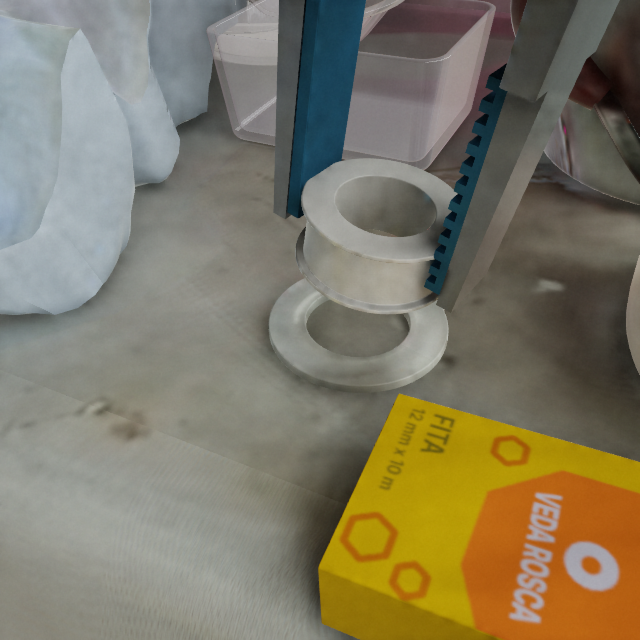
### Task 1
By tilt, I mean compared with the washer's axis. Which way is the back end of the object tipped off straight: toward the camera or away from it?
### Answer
The back end is tipped toward the camera.
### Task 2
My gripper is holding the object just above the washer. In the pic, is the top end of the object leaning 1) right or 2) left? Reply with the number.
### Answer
1
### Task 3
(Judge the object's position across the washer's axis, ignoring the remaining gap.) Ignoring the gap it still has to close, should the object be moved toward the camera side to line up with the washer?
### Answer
No
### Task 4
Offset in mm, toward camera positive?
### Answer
16.8 mm
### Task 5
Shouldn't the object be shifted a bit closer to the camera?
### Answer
No
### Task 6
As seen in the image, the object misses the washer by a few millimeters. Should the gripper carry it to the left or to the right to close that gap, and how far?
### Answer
To the left, 3.8 mm
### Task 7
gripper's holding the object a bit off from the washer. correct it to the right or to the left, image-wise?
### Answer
to the left
